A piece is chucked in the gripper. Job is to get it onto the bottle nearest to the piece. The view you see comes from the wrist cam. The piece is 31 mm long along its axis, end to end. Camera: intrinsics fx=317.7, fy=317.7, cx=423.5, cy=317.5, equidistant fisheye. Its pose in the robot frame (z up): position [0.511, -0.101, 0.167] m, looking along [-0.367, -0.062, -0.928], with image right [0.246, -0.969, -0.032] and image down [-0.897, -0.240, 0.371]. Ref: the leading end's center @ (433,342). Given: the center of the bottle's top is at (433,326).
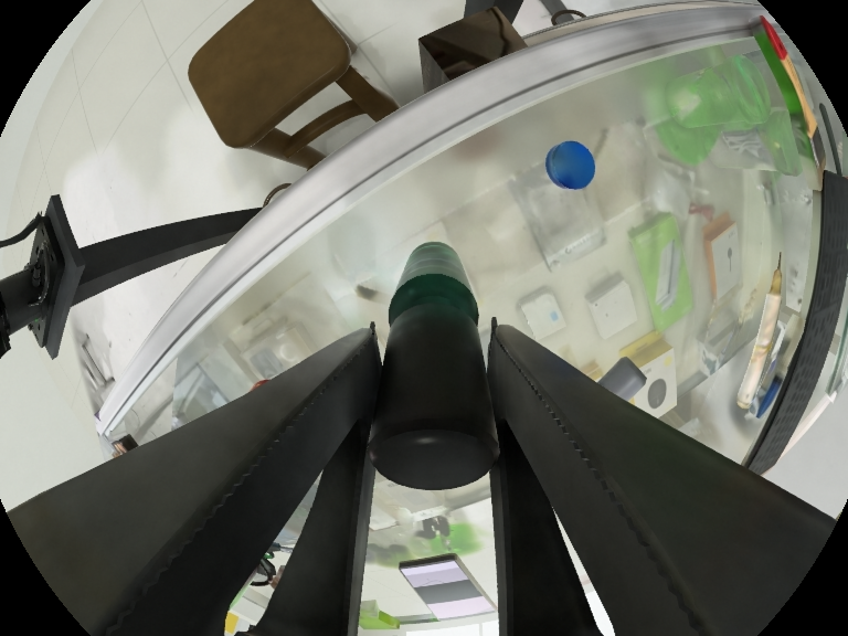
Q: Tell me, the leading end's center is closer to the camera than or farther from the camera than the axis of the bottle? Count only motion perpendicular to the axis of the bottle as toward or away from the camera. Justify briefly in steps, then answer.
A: Leading end at (433,342), bottle at (433,326)
Gap along the axis ≈ 20.5 mm
Pushed straight on, it lands at (434,311)
Its miss has a component of 15.8 px closer to the camera
Scale that way ≈ 3.2 px/mm
Offset = 15.8 / 3.2 = 4.9 mm
Answer: Closer
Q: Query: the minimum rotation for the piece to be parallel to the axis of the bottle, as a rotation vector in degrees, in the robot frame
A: [-3, 11, 0]
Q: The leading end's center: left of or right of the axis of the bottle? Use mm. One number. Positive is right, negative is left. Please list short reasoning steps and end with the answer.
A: Leading end at (433,342), bottle at (433,326)
Gap along the axis ≈ 20.5 mm
Pushed straight on, it lands at (434,311)
Its miss has a component of 0.6 px right
Scale that way ≈ 3.46 px/mm
Offset = 0.6 / 3.46 = 0.2 mm
Answer: 0.2
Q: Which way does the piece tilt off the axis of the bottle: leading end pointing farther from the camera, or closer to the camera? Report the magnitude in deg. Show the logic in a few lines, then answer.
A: If it were straight, the piece would be seen about 26° from end-on
It's seen about 38° from end-on
Its tail end leans 38 - 26 = 12° farther from the camera, so its leading end points closer to the camera
Answer: 12 deg closer
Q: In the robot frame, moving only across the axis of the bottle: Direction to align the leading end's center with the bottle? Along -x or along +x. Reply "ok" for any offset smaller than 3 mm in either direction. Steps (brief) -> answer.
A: Move right ≈ -0.2 mm, along [0.25, -0.97, 0.00]
Move farther from the camera ≈ 4.9 mm, along [-0.97, -0.25, 0.00]
x: -0.2 × 0.25 + 4.9 × -0.97 = -4.8 mm
Answer: -x
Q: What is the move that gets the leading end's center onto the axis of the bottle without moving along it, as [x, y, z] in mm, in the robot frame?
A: [-4.8, -1.1, 0.0]
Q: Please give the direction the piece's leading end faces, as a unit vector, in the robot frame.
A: [0.19, 0.05, -0.98]
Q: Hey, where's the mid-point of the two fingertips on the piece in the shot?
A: (432,351)
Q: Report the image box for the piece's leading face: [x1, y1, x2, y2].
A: [387, 303, 479, 375]
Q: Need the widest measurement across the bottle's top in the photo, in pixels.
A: 69
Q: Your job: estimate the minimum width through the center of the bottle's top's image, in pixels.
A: 63
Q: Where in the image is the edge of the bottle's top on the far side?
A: (433,357)
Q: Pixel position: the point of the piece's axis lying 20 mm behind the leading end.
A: (433,410)
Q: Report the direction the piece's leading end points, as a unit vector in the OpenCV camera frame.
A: [0.03, -0.55, 0.84]
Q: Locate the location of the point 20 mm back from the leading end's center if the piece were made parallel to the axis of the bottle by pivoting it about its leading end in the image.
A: (433,393)
